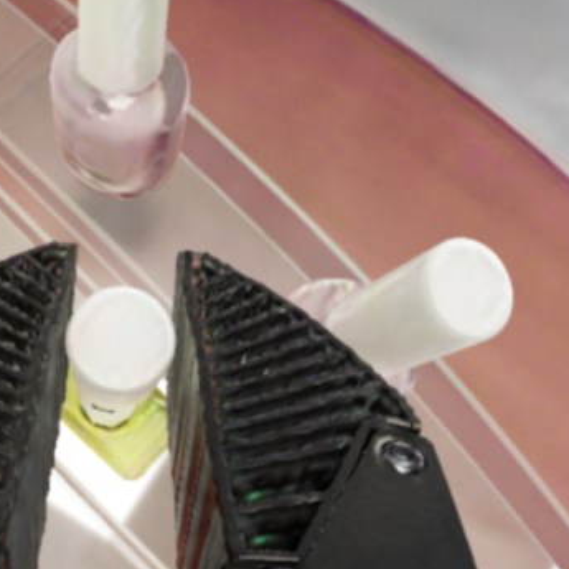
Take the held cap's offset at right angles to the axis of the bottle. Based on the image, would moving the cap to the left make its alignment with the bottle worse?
No
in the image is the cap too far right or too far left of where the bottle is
too far right
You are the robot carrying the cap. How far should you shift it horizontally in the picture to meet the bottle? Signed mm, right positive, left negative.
-1.4 mm
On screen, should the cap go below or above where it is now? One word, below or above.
below
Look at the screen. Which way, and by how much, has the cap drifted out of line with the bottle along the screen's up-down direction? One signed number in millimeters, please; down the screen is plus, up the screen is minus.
-3.8 mm
